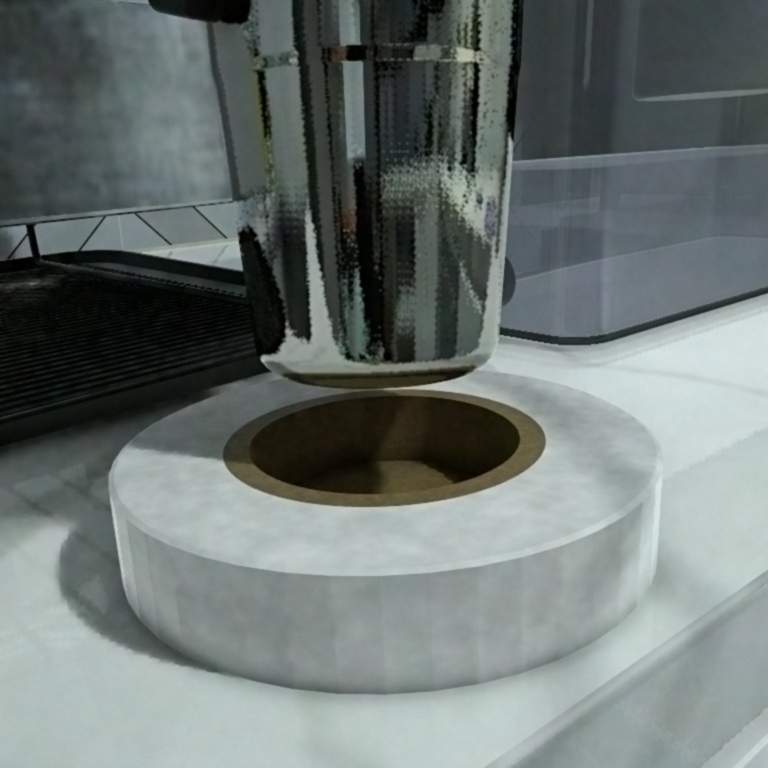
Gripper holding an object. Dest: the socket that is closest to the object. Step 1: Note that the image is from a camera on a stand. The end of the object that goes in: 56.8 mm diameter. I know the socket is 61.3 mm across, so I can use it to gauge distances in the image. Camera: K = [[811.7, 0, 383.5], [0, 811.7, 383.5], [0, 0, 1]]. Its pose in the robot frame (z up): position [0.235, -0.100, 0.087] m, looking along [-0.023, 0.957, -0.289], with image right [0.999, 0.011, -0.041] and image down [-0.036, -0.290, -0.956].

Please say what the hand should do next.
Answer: Tilt the object's back end 5 degrees toward the viewer, pivoting on its bottom. Shift the object 4.6 mm toward the viewer. Then push it straight in.

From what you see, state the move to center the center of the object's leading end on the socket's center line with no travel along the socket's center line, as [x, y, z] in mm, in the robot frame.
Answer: [0.8, -4.6, 0.0]

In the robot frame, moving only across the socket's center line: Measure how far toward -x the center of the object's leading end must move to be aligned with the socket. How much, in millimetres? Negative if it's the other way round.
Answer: -0.8

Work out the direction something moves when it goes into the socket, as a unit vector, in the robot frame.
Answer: [0.00, 0.00, -1.00]

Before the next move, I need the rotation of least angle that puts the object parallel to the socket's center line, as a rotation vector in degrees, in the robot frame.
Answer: [5, -1, 0]

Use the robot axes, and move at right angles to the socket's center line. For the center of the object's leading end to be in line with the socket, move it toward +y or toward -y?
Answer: -y
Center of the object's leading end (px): [378, 369]
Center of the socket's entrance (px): [384, 437]
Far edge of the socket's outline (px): [382, 396]
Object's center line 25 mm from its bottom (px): [375, 257]
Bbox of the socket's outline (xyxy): [249, 395, 519, 493]
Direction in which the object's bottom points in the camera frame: [0.03, 0.98, 0.21]
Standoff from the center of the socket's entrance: 14.6 mm
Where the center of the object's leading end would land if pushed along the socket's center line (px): [381, 430]
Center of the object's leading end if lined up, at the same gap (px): [381, 374]
